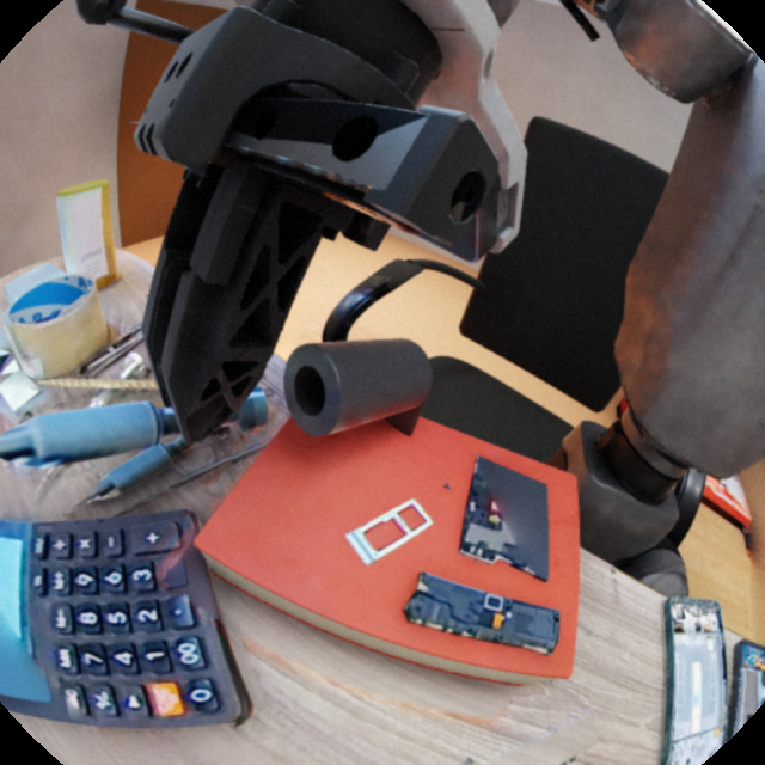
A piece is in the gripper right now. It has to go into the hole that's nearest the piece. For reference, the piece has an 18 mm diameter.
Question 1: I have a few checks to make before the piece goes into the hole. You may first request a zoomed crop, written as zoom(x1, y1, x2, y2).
zoom(90, 230, 390, 530)
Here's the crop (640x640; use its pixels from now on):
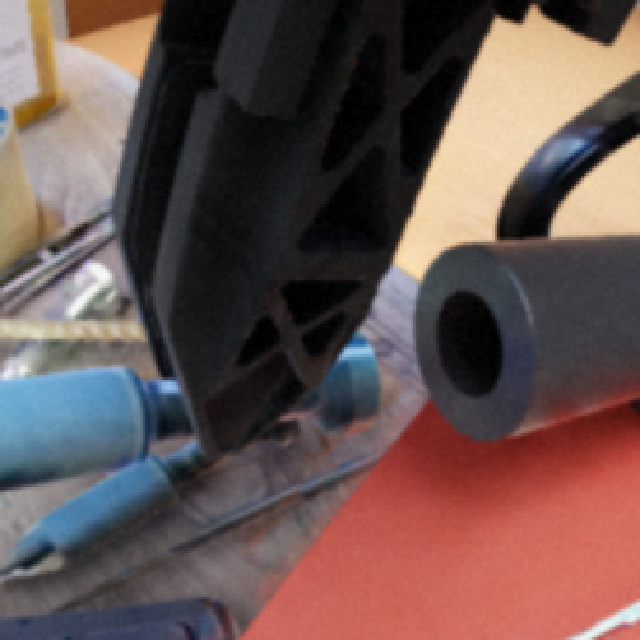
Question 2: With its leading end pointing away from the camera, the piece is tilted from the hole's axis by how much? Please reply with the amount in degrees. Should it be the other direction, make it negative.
+4
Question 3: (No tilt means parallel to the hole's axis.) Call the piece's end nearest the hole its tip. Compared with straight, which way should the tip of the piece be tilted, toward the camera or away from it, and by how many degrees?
Toward the camera, 4°
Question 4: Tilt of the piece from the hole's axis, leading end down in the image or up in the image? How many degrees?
Down, 2°
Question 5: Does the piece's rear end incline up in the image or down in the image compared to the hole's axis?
Up
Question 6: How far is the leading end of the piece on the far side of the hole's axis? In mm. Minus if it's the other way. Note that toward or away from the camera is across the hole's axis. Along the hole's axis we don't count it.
+9.8
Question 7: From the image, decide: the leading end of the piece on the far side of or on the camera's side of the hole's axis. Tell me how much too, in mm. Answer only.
Far side, 9.8 mm
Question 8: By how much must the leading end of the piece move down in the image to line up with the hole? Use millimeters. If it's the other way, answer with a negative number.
-2.2
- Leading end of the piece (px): x=353, y=379
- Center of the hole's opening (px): x=467, y=344
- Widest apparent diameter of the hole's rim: 109 px
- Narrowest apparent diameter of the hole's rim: 65 px
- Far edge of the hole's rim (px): x=437, y=350
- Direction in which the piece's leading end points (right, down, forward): [0.61, -0.09, 0.79]
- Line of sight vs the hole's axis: 54°
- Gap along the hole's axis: 17.9 mm
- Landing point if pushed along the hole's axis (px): x=438, y=362
